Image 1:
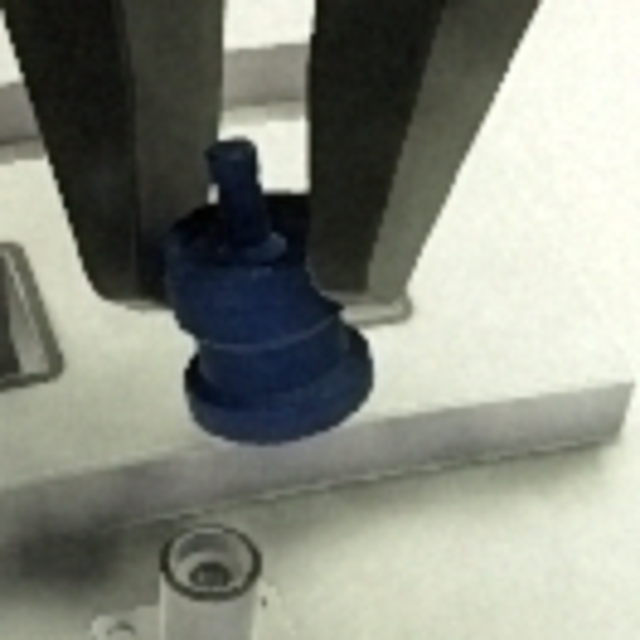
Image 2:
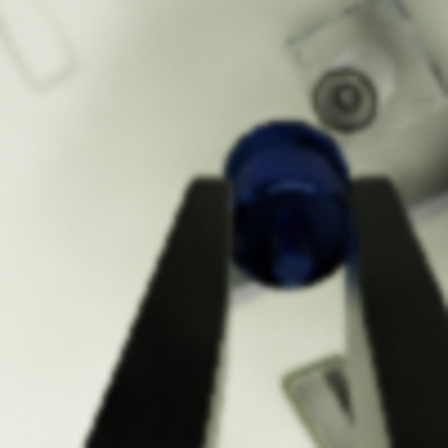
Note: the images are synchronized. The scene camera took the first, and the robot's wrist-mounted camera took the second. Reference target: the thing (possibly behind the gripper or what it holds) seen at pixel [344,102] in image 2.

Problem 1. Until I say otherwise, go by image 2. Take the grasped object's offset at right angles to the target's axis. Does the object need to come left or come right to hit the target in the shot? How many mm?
Right, 4 mm
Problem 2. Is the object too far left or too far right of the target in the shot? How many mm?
Left, 4 mm
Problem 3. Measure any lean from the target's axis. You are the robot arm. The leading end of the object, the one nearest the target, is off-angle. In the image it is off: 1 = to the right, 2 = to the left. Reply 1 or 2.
2
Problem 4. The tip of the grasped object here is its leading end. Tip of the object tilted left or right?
Left
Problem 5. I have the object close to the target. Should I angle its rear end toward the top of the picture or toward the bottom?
Top
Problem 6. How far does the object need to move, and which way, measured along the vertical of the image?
5 mm toward the top
